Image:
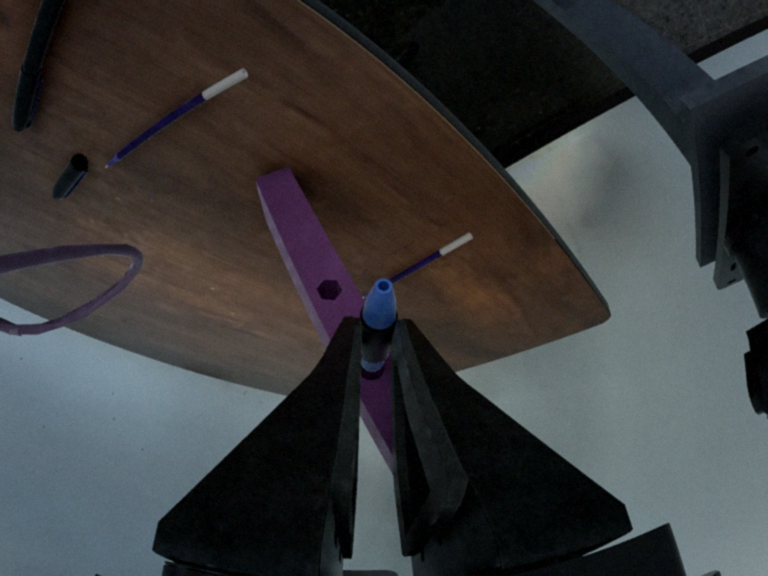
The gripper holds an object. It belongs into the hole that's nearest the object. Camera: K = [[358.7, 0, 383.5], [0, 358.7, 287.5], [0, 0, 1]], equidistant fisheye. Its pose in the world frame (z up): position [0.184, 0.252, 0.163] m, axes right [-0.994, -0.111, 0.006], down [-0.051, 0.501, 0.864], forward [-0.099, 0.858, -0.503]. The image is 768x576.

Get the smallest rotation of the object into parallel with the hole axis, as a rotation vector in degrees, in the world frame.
[-1, 0, 0]
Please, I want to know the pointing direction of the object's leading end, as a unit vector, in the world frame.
[-0.03, 1.00, 0.01]
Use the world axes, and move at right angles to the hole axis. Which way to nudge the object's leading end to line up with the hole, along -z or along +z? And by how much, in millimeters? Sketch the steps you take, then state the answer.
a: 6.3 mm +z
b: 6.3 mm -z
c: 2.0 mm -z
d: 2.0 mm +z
Move right ≈ -0.3 mm, along [-0.99, -0.04, 0.11]
Move to the far side ≈ 2.0 mm, along [-0.11, 0.00, -0.99]
z: -0.3 × 0.11 + 2.0 × -0.99 = -2.0 mm
Final answer: c
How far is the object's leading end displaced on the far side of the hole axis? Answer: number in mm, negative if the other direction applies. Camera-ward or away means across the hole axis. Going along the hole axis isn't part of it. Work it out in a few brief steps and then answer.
Leading end at (372, 361), hole at (370, 366)
Gap along the axis ≈ 12.9 mm
Pushed straight in, it lands at (370, 371)
Its miss has a component of 4.7 px to the near side
Scale that way ≈ 2.34 px/mm
Offset = 4.7 / 2.34 = 2.0 mm
Final answer: -2.0
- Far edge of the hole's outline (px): (372, 352)
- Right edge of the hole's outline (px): (385, 368)
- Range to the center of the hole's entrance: 14.7 cm
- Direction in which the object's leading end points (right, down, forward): [-0.08, 0.51, 0.86]
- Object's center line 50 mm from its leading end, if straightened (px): (380, 295)
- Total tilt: 1°
